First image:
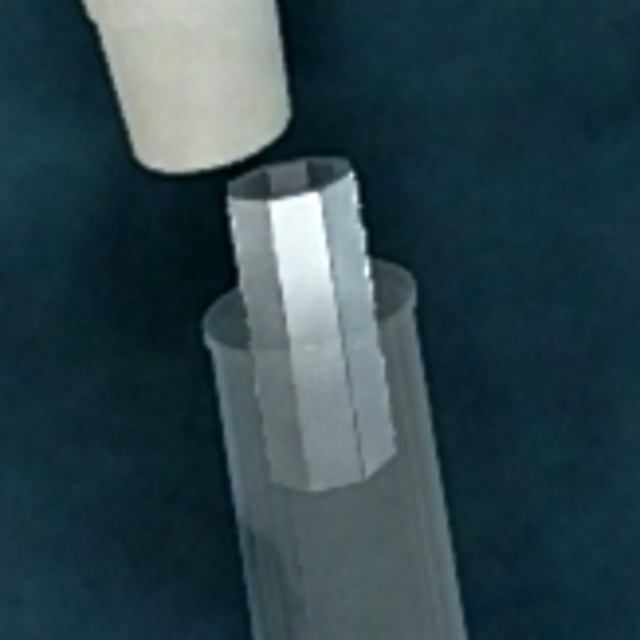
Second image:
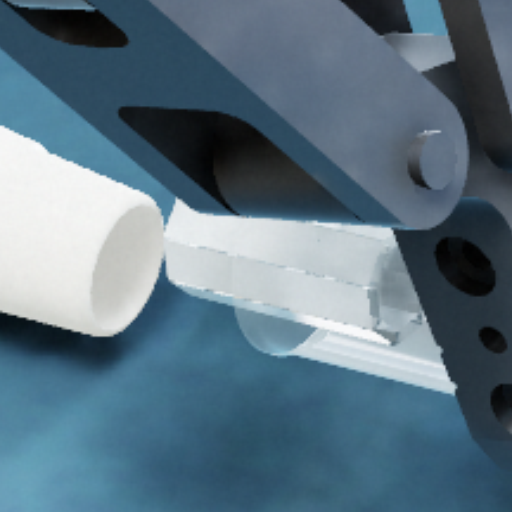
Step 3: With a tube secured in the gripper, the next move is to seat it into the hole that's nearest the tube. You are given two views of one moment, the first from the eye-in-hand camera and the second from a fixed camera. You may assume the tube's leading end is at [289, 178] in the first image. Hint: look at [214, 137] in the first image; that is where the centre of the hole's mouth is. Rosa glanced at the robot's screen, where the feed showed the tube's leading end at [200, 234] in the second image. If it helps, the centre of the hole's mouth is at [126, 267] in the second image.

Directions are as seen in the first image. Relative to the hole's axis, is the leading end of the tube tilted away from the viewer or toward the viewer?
Away
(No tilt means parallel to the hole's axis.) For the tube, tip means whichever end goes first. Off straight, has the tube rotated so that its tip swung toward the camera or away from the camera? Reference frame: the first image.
Away from the camera
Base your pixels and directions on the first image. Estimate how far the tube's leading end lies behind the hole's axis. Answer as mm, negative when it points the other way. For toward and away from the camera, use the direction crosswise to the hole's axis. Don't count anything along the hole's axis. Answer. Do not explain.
-2.4
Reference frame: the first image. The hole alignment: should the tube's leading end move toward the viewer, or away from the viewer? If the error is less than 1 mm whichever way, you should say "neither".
Away
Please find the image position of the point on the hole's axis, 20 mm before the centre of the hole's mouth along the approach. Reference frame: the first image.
[257, 342]
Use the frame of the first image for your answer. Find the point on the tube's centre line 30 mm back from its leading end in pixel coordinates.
[341, 518]
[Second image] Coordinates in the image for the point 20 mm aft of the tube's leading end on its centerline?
[366, 273]
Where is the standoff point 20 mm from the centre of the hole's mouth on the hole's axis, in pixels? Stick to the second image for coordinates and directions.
[300, 326]
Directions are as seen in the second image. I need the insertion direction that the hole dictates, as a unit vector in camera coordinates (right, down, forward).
[-0.85, -0.28, 0.45]
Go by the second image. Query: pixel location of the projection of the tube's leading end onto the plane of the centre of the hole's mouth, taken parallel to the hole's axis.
[160, 220]
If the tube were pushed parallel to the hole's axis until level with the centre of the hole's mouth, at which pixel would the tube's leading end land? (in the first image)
[279, 130]
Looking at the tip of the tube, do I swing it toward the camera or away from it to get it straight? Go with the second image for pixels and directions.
Toward
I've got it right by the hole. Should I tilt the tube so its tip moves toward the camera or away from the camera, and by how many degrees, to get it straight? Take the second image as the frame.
Tip toward the camera, 7.0°
